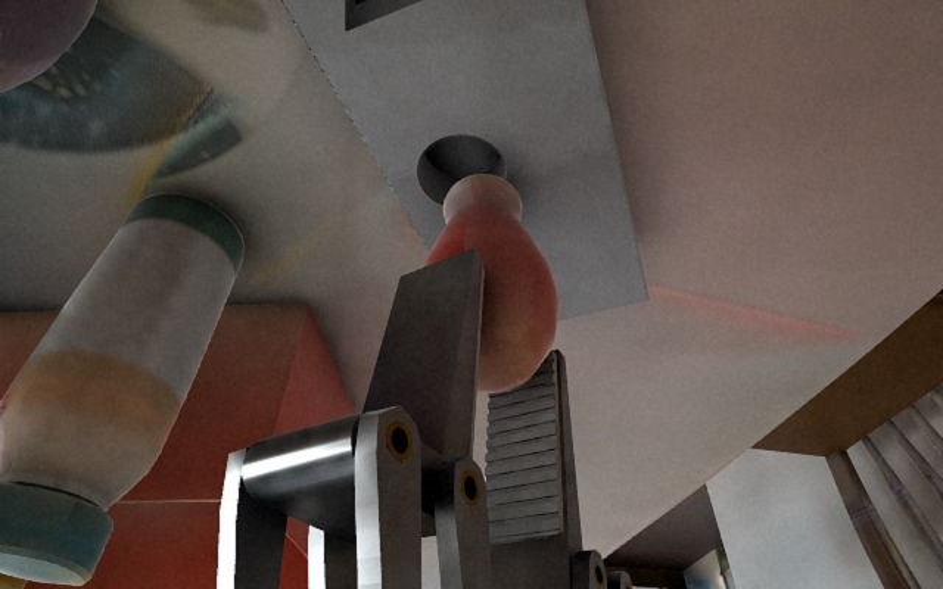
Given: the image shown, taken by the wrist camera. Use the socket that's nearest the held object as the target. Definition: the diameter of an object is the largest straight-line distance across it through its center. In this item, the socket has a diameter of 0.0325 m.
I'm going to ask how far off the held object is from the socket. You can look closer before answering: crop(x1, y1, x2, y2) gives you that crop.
crop(320, 60, 680, 420)
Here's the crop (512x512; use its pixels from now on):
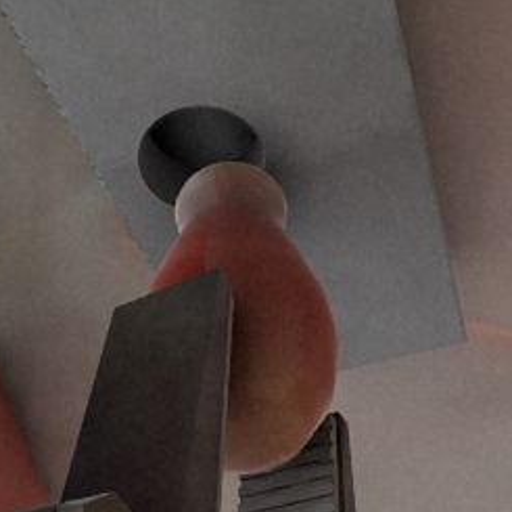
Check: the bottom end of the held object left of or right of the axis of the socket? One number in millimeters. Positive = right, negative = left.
+7.4
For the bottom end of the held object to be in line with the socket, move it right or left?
Left
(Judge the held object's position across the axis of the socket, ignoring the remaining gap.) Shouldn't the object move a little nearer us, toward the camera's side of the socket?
Yes
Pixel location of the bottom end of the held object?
[230, 205]
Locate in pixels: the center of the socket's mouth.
[201, 162]
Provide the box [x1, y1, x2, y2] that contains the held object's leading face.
[177, 160, 284, 245]
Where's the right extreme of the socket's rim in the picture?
[265, 163]
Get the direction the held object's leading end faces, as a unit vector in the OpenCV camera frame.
[-0.01, -0.73, 0.68]
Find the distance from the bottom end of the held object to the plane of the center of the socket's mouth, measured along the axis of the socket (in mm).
10.5 mm
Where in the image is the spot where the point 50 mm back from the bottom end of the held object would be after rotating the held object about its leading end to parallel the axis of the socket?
[232, 355]
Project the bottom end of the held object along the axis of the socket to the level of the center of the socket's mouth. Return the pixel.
[230, 179]
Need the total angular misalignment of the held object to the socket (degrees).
1 degree
